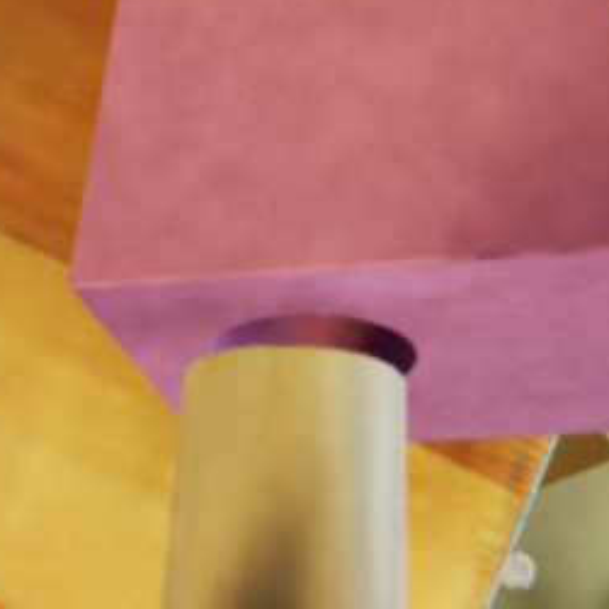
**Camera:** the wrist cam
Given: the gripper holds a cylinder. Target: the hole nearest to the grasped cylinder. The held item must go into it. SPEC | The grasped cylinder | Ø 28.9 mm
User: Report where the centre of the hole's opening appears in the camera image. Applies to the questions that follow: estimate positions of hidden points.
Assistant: (314, 356)
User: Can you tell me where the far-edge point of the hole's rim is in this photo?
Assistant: (312, 394)
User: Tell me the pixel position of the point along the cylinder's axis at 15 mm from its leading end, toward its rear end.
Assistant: (288, 501)
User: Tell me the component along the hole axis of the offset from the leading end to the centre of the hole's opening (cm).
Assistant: 1.0
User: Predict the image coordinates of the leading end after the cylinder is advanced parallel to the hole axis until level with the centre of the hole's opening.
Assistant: (298, 304)
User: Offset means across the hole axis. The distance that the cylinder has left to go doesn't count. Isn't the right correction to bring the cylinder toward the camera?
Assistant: No
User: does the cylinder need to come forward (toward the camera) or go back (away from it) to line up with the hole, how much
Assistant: back, 18 mm
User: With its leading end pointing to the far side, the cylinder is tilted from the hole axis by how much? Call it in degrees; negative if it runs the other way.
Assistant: -5
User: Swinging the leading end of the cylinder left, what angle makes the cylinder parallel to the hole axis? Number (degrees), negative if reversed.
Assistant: 0
